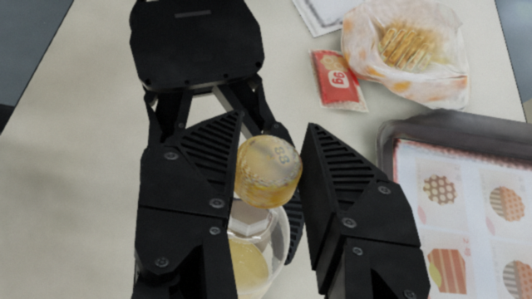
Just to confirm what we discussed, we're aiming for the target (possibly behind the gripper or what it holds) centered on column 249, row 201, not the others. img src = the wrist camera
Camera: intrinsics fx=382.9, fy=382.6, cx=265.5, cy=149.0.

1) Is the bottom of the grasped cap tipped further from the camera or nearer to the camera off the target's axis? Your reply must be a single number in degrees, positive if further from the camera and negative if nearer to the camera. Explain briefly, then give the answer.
If it were straight, the grasped cap would be seen about 25° from end-on
It's seen about 37° from end-on
Its top leans 37 - 25 = 12° further from the camera, so its bottom points nearer to the camera
=> -12

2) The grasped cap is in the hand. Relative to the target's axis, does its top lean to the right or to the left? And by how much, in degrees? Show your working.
Bottom at [263, 181]
10 mm back along its center line: [267, 168]
If it were straight, that would be at [265, 171]
The difference has a component of 1.0 px to the right
At about 2.23 px/mm, that's 1.0 / 2.23 = 0.4 mm
Its top leans asin(0.4 / 10) = 2° that way, so its bottom points to the left
=> Right, 2 degrees

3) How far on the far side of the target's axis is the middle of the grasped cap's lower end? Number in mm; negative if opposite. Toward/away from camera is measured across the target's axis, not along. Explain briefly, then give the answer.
Bottom at [263, 181], target at [249, 201]
Gap along the axis ≈ 5.5 mm
Pushed straight on, it lands at [261, 185]
Its miss has a component of 18.6 px further from the camera
Scale that way ≈ 1.95 px/mm
Offset = 18.6 / 1.95 = 9.5 mm
=> 9.5

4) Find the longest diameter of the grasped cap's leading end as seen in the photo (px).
65 px

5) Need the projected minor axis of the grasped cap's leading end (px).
53 px

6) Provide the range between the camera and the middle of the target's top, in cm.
18.2 cm

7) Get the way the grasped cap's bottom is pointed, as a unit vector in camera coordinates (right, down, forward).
[-0.19, 0.63, 0.75]

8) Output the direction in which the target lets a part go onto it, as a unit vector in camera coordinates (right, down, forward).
[-0.11, 0.48, 0.87]

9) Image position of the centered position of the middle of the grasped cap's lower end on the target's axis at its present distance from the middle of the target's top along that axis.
[250, 197]
